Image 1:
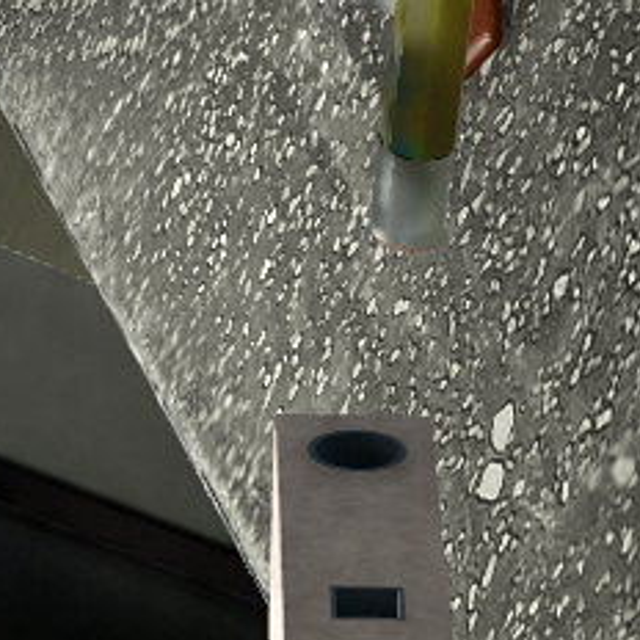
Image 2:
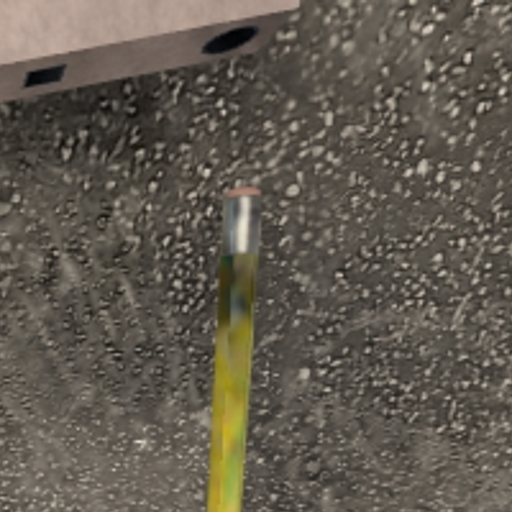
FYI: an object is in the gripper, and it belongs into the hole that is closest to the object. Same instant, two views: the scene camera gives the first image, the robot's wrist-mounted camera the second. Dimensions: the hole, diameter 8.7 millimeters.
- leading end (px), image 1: [405, 240]
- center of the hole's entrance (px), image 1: [357, 450]
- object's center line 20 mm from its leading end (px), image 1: [427, 68]
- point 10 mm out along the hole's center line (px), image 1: [360, 361]
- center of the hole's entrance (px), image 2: [229, 40]
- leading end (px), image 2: [241, 189]
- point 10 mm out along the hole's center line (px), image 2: [236, 106]
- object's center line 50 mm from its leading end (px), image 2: [225, 449]
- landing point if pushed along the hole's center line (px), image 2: [227, 50]
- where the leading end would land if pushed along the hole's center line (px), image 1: [398, 445]
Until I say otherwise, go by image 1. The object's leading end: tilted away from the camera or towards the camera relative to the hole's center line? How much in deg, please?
away, 10 degrees
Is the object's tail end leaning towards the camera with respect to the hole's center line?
yes
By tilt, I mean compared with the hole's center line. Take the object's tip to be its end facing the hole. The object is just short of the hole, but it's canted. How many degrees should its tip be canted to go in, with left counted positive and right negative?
-4°
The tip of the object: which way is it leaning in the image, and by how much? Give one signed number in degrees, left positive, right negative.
4°
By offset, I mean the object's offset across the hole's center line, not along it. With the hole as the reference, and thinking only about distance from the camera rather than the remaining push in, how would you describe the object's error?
Further from the camera than the target
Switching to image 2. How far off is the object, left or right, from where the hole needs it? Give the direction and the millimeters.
0.7 mm left
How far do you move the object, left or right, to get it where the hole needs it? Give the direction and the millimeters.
0.7 mm right
